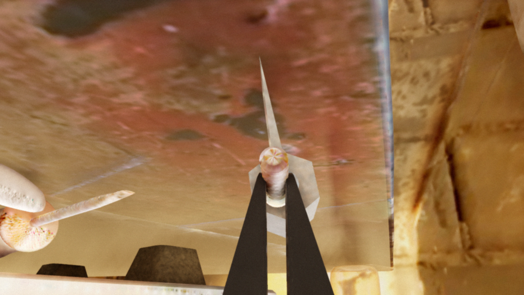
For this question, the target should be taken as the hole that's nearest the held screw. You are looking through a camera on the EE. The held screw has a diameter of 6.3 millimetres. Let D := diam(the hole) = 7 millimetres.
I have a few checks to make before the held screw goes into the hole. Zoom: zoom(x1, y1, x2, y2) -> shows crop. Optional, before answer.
zoom(230, 150, 350, 270)
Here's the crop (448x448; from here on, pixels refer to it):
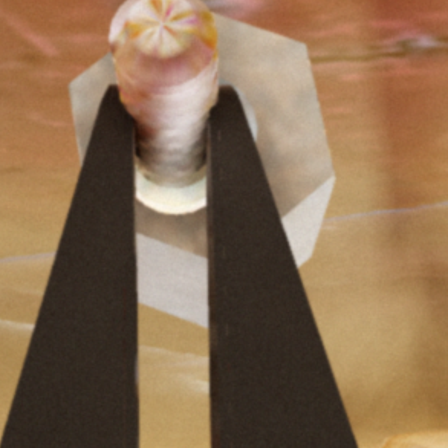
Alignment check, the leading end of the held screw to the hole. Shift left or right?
Right
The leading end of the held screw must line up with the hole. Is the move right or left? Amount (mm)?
Right, 1.5 mm
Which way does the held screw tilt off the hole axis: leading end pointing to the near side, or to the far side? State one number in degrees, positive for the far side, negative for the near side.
-1
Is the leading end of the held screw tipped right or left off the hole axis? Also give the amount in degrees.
Right, 1°
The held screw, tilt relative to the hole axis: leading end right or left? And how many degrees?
Right, 1°
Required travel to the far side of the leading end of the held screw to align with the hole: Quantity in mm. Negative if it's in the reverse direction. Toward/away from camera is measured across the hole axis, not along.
3.1
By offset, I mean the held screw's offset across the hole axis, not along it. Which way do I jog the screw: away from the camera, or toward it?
away
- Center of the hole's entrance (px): [199, 128]
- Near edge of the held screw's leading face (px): [177, 219]
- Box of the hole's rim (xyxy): [142, 73, 257, 184]
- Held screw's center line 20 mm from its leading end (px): [164, 51]
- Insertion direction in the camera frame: [0.05, 0.37, 0.93]
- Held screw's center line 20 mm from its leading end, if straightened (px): [171, 55]
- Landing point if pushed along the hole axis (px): [177, 177]
